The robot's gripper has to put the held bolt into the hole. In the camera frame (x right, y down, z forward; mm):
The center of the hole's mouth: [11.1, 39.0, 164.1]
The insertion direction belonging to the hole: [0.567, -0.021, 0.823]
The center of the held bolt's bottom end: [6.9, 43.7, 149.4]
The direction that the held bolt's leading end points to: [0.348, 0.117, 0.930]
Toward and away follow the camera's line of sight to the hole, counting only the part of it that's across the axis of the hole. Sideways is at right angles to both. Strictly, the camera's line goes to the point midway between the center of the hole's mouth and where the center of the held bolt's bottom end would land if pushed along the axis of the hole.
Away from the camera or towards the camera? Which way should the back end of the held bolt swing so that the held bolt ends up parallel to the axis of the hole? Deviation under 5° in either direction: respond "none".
Away
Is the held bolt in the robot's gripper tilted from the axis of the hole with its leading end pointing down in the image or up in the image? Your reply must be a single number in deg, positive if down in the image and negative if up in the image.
0
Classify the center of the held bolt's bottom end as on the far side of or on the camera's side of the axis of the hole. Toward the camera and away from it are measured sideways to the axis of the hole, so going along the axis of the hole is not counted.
Camera's side
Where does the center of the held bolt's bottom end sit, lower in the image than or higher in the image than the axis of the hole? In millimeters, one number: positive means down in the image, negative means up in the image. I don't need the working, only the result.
6.2
